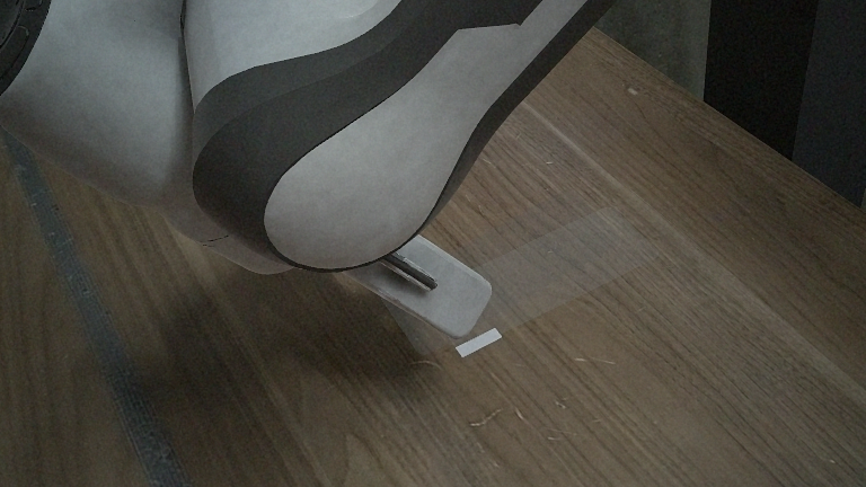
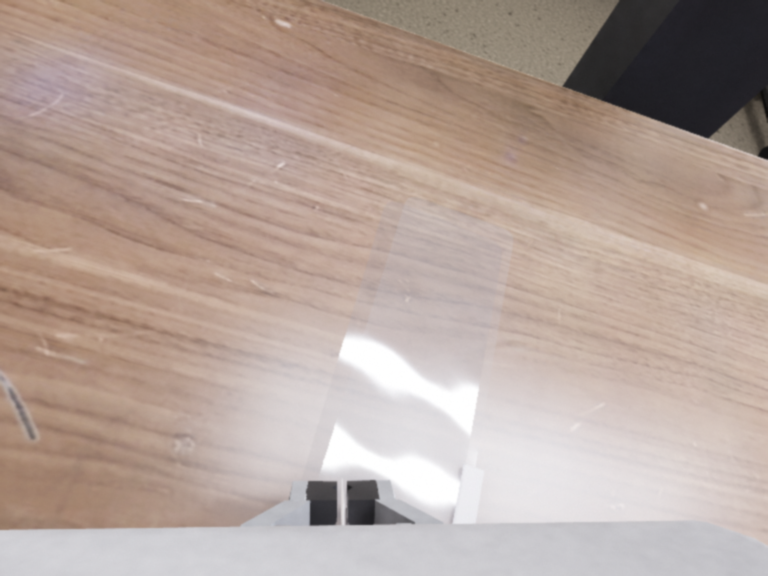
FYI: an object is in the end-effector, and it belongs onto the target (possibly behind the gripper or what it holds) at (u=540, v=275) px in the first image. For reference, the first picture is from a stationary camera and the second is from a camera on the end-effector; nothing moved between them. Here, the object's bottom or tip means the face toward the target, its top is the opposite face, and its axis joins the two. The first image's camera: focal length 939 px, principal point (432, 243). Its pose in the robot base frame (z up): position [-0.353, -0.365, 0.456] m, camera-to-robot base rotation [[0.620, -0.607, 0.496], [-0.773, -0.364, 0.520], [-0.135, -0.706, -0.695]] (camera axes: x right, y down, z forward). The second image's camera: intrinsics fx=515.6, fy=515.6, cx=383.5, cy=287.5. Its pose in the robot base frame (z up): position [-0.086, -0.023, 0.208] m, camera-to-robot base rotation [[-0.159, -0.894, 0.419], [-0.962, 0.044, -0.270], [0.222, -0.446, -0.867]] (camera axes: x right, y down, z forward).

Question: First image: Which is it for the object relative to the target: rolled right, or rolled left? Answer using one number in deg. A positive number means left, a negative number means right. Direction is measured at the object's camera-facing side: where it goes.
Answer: -2

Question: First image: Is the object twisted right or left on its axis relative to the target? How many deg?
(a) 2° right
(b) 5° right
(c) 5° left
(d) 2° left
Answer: a

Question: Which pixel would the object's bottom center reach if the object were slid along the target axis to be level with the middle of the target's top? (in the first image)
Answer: (501, 282)

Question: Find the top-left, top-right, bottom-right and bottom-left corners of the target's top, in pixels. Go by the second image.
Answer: (406, 192), (520, 233), (471, 547), (311, 497)

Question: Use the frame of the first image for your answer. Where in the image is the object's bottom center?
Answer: (499, 268)

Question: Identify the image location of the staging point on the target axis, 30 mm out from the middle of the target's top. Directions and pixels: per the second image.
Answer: (457, 316)

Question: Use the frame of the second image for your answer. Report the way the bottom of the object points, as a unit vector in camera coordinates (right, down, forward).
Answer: [-0.30, 0.35, 0.89]

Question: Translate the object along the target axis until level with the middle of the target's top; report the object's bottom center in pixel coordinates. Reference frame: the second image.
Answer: (401, 386)

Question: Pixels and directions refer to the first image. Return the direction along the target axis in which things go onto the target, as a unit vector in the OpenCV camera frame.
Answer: [0.14, 0.71, 0.69]

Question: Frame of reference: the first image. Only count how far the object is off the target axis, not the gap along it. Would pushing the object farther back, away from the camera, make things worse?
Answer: No

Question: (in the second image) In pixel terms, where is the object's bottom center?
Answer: (409, 376)

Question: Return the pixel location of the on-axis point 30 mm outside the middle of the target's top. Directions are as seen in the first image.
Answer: (538, 243)

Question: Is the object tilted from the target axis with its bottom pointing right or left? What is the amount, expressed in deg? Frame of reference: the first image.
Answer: 1° right

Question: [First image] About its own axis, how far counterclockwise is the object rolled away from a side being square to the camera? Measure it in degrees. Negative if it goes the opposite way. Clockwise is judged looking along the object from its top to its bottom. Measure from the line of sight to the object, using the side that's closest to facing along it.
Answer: 25

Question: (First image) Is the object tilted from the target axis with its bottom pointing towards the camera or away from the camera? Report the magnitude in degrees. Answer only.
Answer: 7° away

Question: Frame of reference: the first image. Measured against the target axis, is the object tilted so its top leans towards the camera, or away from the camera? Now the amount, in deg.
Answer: 7° towards

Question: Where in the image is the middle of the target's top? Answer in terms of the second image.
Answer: (434, 342)

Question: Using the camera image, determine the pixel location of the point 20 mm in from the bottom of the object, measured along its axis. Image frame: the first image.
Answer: (496, 249)

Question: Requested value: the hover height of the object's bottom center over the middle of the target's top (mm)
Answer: 13
